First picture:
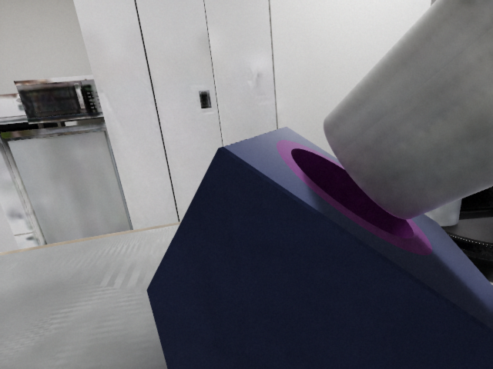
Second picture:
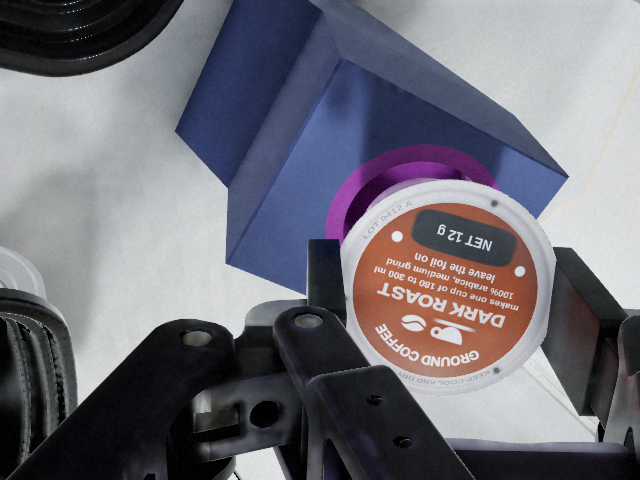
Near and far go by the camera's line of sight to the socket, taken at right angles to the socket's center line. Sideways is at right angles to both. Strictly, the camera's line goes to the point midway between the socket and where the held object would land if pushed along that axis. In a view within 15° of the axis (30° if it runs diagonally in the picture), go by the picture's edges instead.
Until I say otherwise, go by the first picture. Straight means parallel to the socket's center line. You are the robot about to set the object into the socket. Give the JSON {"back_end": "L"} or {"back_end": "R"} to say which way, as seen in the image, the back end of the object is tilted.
{"back_end": "R"}

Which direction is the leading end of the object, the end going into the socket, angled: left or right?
left

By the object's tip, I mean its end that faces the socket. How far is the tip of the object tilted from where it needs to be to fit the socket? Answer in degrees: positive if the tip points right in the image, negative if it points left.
-16°

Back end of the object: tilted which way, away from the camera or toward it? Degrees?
Toward the camera, 8°
